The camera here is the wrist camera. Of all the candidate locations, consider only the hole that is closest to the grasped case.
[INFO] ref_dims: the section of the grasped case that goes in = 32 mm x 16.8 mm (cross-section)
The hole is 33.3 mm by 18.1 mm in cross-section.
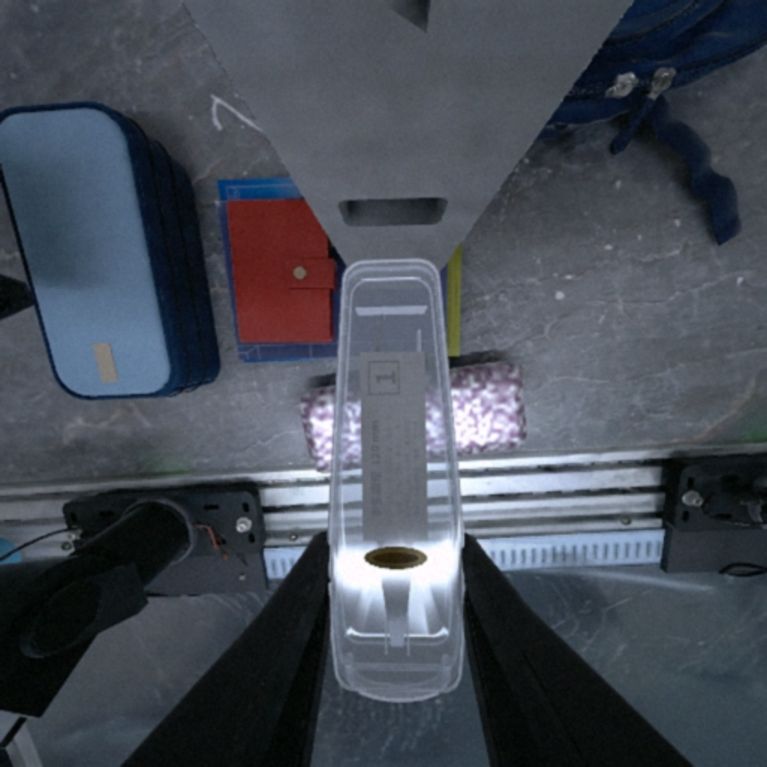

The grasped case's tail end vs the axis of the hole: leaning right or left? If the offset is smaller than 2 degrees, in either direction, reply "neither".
neither

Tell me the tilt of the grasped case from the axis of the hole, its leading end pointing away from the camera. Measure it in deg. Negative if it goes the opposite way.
10

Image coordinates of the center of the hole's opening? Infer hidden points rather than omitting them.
(392, 213)

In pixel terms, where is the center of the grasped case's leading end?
(390, 266)

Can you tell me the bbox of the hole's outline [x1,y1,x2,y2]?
[335, 196, 450, 227]

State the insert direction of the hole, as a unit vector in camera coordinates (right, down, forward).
[-0.01, -0.99, -0.17]

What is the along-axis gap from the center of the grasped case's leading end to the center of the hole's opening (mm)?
16 mm

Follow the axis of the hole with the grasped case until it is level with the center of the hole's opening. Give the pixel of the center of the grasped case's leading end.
(390, 213)

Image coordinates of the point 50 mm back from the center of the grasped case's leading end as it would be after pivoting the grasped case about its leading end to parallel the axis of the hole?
(391, 411)

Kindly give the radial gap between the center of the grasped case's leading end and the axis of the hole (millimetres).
1 mm
